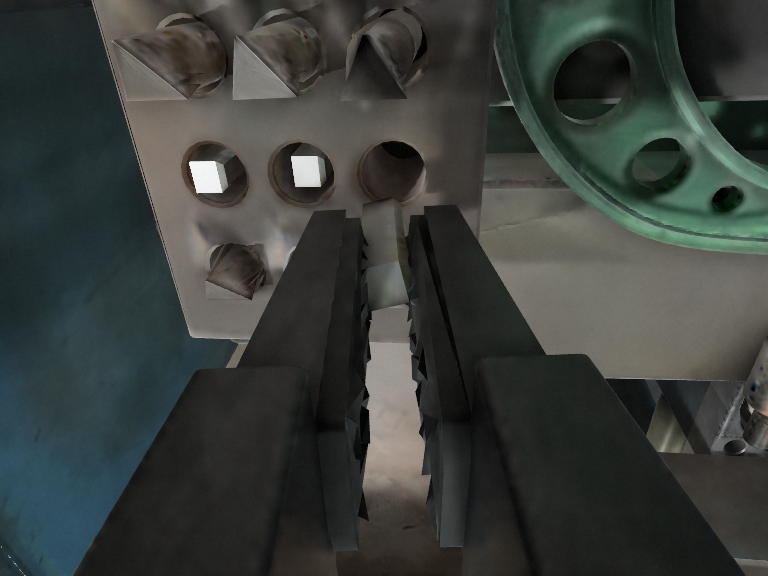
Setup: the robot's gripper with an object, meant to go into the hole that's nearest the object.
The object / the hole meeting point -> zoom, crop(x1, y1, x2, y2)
crop(250, 100, 520, 370)
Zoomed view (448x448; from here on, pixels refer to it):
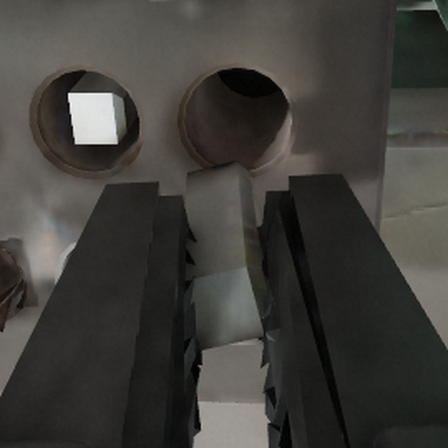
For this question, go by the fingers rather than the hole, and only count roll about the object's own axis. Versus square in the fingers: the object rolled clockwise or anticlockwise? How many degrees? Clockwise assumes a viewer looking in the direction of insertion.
anticlockwise, 12 degrees
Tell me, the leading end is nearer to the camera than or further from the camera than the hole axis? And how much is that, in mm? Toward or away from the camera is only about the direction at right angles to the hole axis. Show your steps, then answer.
Leading end at (224, 193), hole at (237, 123)
Gap along the axis ≈ 12.8 mm
Pushed straight in, it lands at (235, 147)
Its miss has a component of 24.2 px further from the camera
Scale that way ≈ 8.67 px/mm
Offset = 24.2 / 8.67 = 2.8 mm
Answer: further, 2.8 mm
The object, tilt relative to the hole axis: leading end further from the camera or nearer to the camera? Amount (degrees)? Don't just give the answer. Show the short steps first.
If it were straight, the object would be seen about 24° from end-on
It's seen about 21° from end-on
Its rear end leans 24 - 21 = 3° nearer to the camera, so its leading end points further from the camera
Answer: further, 3 degrees
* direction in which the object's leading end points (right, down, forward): [-0.01, -0.48, 0.87]
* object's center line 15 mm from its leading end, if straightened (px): (206, 265)
